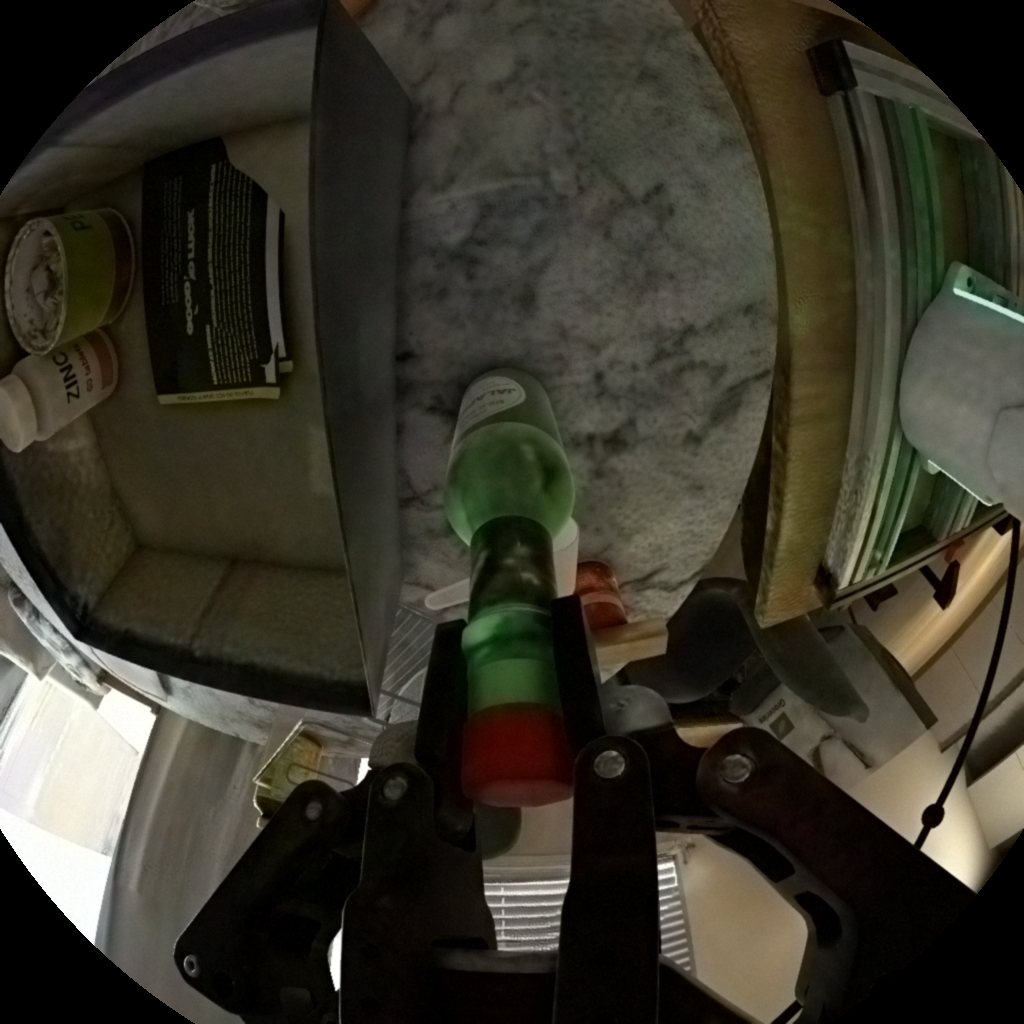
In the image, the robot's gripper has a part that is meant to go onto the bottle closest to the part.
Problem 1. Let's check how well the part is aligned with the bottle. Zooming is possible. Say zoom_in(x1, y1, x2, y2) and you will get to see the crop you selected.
zoom_in(420, 660, 600, 840)
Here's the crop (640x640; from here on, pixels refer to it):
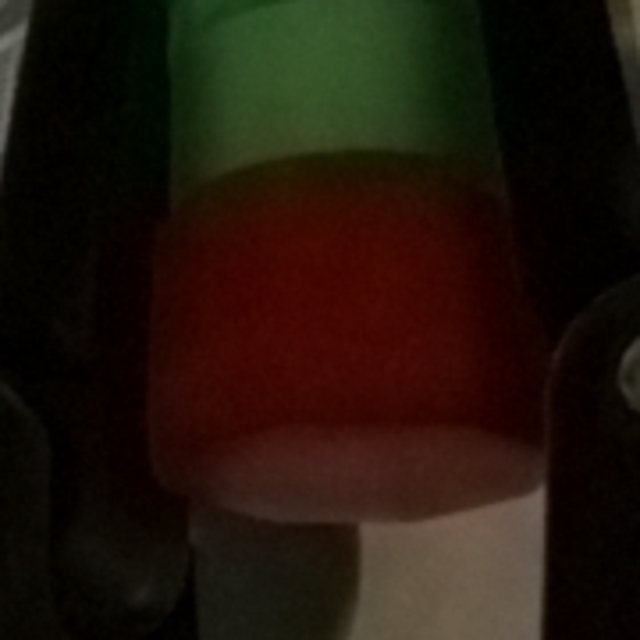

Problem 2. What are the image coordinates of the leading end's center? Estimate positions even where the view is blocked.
[355, 267]

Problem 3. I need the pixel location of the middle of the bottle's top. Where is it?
[350, 232]

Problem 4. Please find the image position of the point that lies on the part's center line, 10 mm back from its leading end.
[360, 422]

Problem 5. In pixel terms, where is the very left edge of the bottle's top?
[168, 236]

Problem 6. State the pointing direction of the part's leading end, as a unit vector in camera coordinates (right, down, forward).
[-0.02, -0.57, 0.82]

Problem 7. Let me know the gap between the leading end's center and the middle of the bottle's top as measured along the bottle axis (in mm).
3 mm

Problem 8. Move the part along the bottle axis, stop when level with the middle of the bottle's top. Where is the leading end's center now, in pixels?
[353, 219]

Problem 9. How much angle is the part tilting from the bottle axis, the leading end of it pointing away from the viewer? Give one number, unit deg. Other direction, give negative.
0.7

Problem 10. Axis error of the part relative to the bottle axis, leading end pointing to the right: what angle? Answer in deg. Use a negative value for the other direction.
0.8

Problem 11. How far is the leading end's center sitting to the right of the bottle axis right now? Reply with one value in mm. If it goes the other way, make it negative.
0

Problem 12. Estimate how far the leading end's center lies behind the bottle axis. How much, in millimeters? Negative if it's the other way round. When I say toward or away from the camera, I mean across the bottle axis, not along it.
-2

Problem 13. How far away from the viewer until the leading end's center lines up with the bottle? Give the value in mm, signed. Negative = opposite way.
2
